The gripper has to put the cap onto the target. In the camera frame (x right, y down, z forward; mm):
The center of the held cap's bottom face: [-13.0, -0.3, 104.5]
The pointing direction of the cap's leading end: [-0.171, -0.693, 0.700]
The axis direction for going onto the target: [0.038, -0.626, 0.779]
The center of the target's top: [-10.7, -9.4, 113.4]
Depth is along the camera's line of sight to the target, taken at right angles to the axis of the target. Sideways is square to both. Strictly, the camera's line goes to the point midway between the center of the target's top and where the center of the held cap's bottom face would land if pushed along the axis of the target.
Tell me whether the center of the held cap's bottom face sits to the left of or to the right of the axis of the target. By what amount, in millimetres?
Left, 1 mm
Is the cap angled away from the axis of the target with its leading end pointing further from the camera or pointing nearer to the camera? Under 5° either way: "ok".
ok
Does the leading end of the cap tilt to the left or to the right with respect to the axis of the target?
Left
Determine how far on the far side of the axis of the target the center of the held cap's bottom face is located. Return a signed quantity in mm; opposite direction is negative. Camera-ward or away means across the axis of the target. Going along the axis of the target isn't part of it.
2
